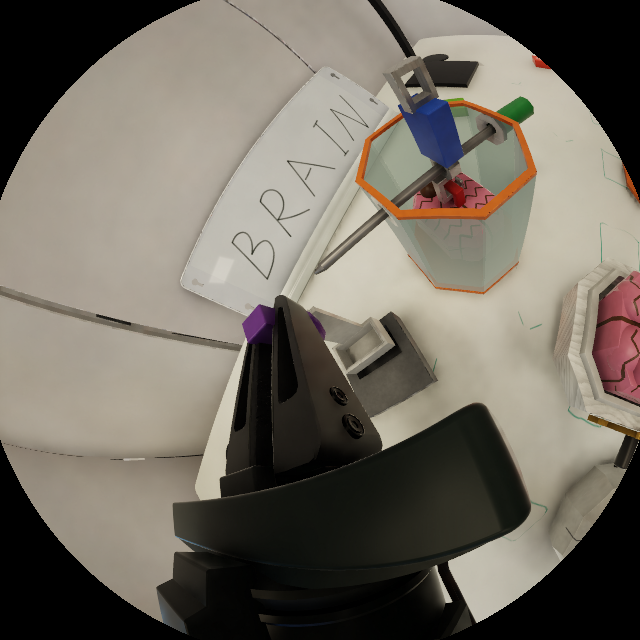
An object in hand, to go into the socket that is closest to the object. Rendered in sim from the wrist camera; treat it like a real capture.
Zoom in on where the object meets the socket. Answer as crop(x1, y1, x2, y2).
crop(220, 220, 460, 460)
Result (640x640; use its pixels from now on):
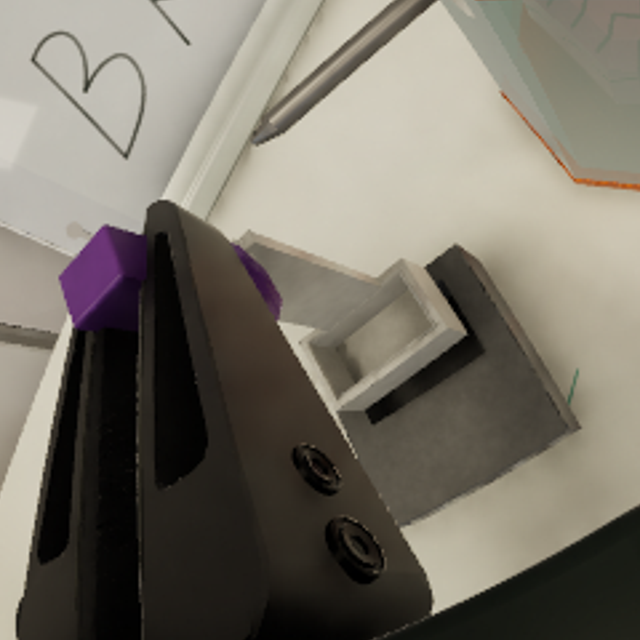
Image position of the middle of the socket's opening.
[407, 352]
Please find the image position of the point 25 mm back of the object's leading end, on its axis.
[351, 332]
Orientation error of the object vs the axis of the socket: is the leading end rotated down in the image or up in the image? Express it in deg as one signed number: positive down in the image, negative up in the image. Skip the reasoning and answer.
-1
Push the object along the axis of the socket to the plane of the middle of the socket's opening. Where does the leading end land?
[403, 343]
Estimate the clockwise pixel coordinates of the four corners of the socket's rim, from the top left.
[336, 352], [441, 277], [486, 351], [372, 425]
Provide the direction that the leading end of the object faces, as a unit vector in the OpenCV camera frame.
[0.60, 0.18, 0.78]
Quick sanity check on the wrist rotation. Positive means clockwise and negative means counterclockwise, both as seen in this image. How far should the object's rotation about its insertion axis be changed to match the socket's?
2°
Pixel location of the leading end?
[394, 340]
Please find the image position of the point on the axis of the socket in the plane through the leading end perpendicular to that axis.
[397, 350]
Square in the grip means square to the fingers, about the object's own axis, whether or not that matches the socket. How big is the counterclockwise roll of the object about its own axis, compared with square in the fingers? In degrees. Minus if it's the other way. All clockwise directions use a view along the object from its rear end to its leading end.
+1
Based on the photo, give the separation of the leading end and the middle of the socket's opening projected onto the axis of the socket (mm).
6.7
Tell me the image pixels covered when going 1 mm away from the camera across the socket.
3.1
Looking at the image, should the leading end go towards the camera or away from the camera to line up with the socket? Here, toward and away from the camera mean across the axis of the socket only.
towards
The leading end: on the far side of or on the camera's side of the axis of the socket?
far side
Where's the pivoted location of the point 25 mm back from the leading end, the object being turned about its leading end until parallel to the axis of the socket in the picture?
[352, 329]
